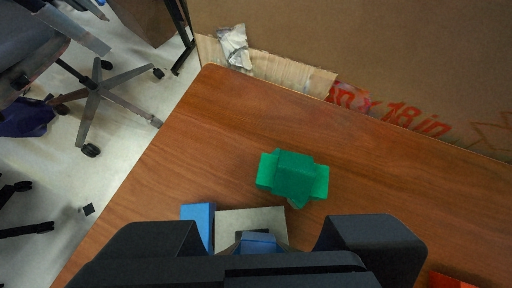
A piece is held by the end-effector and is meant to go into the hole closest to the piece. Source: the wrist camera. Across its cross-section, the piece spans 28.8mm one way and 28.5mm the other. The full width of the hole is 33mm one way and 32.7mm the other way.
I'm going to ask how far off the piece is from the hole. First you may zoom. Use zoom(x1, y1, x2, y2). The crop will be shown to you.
zoom(200, 188, 300, 288)
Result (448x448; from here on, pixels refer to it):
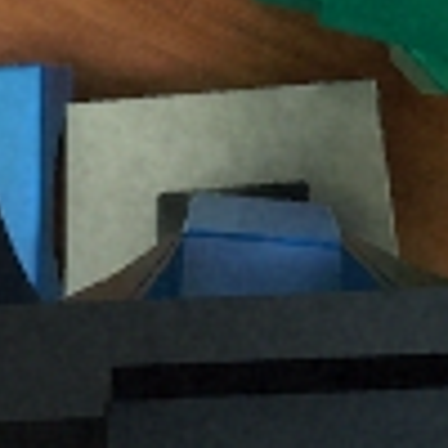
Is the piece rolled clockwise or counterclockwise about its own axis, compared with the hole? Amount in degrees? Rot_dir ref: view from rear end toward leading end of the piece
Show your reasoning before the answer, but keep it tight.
Across its leading end, its midline runs from (185, 268) to (326, 280)
Matched to the hole, that would run from (185, 281) to (326, 268)
So it's rolled about 9° clockwise
Answer: 9° clockwise
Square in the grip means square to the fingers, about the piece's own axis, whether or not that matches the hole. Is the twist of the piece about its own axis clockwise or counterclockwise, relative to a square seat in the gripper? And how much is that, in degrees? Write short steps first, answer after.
Across its leading end, its midline runs from (185, 268) to (326, 280)
Square in the fingers, that would run from (184, 277) to (326, 271)
So it's rolled about 6° clockwise
Answer: 6° clockwise
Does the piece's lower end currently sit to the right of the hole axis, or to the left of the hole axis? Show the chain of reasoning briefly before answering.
Leading end at (255, 274), hole at (237, 274)
Gap along the axis ≈ 3.0 mm
Pushed straight in, it lands at (256, 271)
Its miss has a component of 18.7 px right
Scale that way ≈ 4.84 px/mm
Offset = 18.7 / 4.84 = 3.9 mm
Answer: Right
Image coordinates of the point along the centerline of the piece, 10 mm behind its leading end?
(256, 291)
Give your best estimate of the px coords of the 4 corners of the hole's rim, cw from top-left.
(154, 193), (308, 180), (325, 361), (160, 375)
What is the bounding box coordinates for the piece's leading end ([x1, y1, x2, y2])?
[177, 191, 330, 361]
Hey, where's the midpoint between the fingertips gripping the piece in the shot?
(252, 253)
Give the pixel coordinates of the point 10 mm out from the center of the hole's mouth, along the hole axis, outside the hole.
(235, 286)
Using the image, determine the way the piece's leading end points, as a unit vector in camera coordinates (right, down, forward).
[-0.01, 0.27, 0.96]
